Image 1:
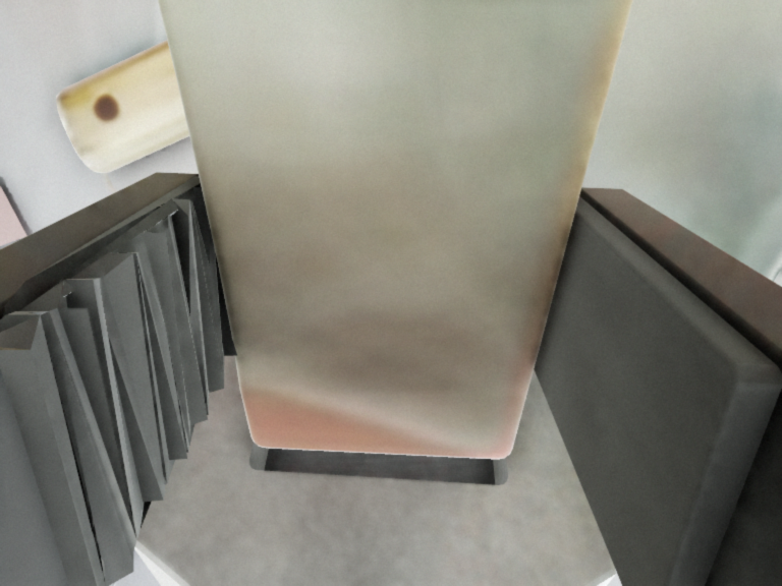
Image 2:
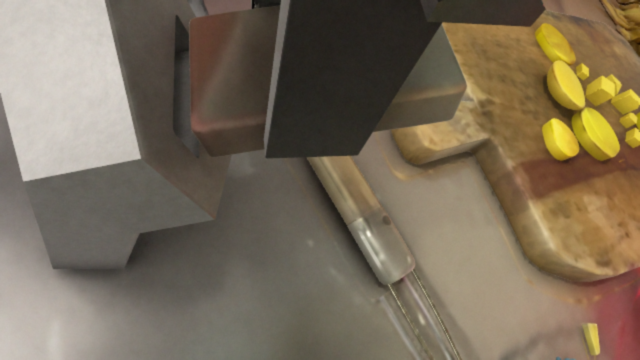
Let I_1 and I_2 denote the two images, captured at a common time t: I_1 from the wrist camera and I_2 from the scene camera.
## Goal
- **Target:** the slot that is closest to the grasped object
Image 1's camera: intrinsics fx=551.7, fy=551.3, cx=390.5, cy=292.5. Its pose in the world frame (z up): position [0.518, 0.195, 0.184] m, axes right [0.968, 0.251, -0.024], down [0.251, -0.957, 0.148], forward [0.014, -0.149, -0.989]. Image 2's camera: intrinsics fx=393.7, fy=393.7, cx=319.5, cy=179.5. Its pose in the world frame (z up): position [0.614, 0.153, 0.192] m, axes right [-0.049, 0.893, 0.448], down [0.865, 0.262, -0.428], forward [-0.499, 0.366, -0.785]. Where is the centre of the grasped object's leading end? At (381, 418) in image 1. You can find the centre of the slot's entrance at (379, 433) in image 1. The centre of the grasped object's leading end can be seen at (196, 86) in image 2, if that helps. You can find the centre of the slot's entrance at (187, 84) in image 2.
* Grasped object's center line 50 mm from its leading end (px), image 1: (385, 183)
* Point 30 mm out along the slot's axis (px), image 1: (381, 326)
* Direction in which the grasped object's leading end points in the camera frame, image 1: [-0.02, 0.78, 0.63]
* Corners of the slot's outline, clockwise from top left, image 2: (175, 11), (198, 50), (199, 160), (172, 131)
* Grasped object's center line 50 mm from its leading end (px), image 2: (344, 63)
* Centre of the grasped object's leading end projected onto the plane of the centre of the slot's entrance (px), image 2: (189, 88)
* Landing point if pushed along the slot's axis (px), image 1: (381, 425)
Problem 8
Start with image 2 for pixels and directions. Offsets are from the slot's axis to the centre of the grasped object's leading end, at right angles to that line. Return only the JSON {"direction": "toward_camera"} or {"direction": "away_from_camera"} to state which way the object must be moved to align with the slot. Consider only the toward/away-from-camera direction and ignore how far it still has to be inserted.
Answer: {"direction": "toward_camera"}
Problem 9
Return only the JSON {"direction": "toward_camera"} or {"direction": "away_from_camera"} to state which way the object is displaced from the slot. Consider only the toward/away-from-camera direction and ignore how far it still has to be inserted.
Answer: {"direction": "away_from_camera"}
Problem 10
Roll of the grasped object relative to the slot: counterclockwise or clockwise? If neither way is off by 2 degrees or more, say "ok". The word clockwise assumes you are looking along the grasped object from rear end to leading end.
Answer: ok
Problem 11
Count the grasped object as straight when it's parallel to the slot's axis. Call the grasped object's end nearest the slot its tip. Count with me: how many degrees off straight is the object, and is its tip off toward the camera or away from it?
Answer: 3 degrees, toward the camera.
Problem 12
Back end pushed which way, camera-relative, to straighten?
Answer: Toward the camera.
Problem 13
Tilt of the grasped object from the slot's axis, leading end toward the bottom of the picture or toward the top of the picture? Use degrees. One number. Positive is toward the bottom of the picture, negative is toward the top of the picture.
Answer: -3
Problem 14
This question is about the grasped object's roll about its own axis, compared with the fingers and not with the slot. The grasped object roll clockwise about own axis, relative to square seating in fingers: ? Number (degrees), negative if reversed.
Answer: 2
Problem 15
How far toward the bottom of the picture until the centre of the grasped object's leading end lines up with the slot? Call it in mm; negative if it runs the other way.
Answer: -1.2
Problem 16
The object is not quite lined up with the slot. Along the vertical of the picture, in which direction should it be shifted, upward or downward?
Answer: Upward
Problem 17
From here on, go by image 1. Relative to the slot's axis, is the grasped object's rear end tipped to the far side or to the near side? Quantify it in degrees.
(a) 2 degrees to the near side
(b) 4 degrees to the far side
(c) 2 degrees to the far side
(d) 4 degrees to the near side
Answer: b
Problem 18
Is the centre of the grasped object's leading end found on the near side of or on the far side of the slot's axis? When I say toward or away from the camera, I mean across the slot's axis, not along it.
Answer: Far side
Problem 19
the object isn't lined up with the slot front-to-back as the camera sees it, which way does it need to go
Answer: forward, toward the camera
